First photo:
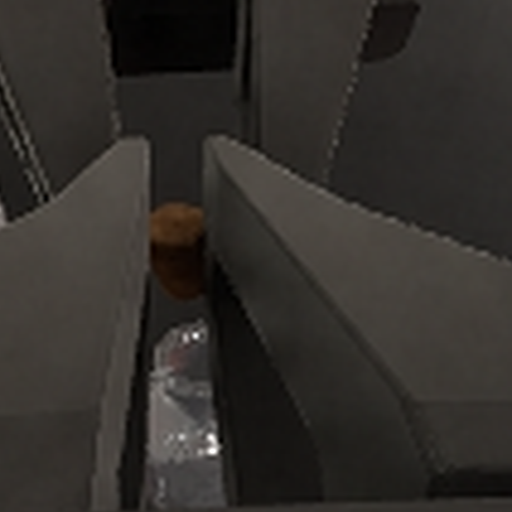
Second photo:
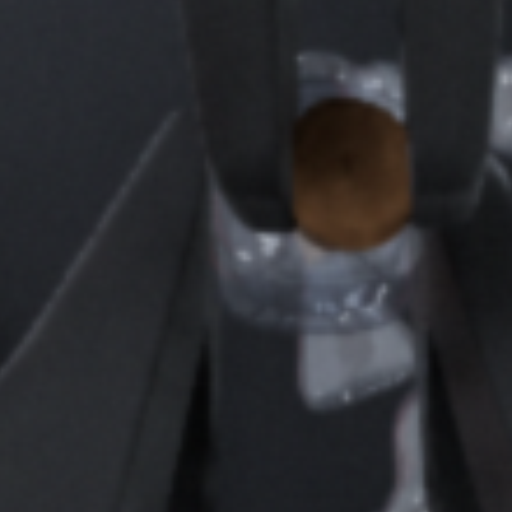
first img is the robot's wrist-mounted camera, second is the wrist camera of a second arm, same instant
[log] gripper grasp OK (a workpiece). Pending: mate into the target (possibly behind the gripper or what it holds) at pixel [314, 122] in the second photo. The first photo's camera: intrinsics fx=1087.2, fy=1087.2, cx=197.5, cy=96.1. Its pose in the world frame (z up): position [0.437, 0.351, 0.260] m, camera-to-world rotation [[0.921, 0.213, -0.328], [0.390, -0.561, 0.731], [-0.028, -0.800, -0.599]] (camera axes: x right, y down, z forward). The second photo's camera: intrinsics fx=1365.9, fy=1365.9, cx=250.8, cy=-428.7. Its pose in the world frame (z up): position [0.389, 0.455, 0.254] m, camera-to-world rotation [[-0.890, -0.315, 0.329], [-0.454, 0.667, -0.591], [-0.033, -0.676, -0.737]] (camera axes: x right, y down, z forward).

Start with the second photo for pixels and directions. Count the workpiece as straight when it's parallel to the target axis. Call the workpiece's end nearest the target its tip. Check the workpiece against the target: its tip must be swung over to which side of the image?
Right
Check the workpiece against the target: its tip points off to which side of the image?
Left
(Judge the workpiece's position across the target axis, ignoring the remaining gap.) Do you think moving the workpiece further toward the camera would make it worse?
Yes
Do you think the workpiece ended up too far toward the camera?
Yes
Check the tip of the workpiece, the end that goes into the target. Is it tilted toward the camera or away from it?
Away from it
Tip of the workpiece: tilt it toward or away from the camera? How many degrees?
Toward, 4.3°
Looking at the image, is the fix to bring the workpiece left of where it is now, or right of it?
The fix is to bring it left.
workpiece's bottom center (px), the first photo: [186, 289]
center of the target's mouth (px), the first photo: [199, 355]
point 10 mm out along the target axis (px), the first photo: [196, 294]
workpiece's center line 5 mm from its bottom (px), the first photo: [179, 256]
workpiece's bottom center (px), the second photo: [332, 206]
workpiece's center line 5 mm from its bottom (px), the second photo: [344, 185]
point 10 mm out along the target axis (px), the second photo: [315, 59]
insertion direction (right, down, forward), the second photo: [0.03, 0.68, 0.74]
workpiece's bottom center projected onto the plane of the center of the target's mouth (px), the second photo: [331, 228]
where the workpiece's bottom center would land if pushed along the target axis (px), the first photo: [188, 312]
